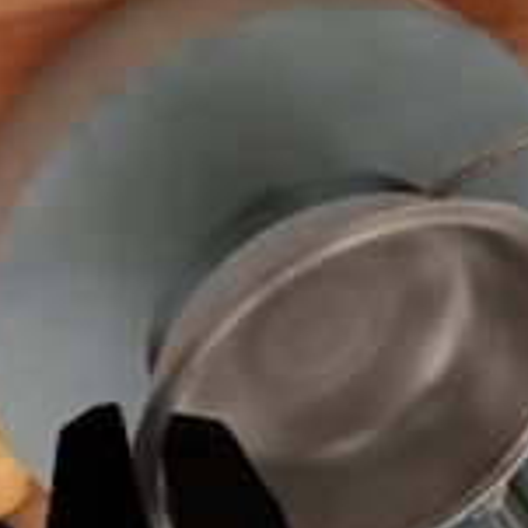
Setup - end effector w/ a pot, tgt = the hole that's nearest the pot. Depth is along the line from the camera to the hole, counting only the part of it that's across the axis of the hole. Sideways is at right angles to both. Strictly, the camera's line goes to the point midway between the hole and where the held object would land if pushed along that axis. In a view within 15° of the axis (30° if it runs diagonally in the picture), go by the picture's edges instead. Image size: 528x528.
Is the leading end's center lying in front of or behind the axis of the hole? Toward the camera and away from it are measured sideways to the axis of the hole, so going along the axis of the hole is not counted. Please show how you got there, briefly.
Leading end at (316, 331), hole at (312, 322)
Gap along the axis ≈ 13.9 mm
Pushed straight in, it lands at (291, 292)
Its miss has a component of 36.4 px toward the viewer
Scale that way ≈ 3.19 px/mm
Offset = 36.4 / 3.19 = 11.4 mm
=> in front

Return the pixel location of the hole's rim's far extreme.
(368, 408)

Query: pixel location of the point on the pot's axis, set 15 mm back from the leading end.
(348, 378)

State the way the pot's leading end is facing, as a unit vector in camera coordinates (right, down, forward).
[-0.39, -0.64, 0.66]

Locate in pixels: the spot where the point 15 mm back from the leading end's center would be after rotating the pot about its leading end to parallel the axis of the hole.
(347, 378)
